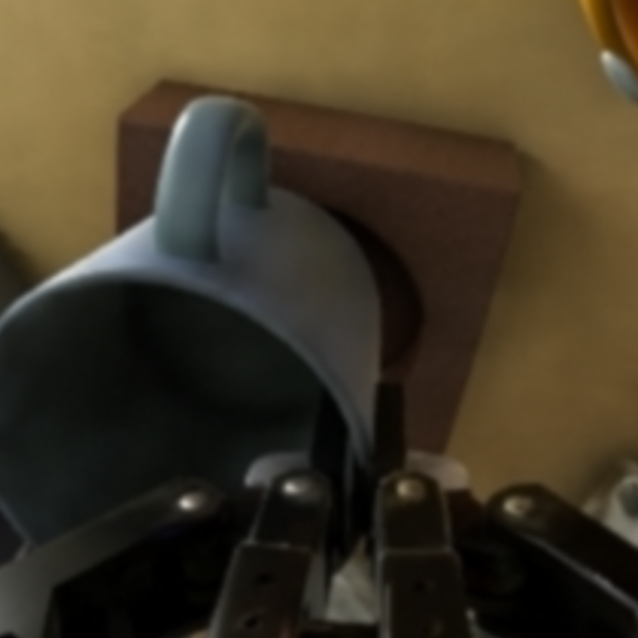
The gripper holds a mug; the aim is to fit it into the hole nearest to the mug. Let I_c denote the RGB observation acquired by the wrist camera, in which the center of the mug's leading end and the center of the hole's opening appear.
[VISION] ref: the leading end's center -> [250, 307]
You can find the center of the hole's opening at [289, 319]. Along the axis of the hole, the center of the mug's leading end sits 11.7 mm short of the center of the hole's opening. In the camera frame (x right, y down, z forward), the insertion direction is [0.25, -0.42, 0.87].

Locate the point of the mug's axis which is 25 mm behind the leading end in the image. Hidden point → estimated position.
[230, 342]
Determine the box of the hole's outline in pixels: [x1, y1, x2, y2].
[162, 198, 423, 421]
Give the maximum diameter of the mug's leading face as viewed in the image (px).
256
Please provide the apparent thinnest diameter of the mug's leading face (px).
229
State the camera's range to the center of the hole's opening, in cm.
25.6 cm
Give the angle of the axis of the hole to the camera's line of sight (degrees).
36.0
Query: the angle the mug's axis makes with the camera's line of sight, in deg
26.2
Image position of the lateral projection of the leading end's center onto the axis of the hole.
[281, 340]
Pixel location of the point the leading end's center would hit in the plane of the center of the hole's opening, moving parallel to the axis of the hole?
[259, 287]
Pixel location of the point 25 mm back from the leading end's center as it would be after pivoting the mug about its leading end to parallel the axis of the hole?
[227, 356]
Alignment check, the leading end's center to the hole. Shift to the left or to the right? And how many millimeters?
12.5 mm right
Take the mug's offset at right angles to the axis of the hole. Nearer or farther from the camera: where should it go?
farther
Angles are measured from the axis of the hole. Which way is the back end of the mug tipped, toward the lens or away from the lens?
Toward the lens
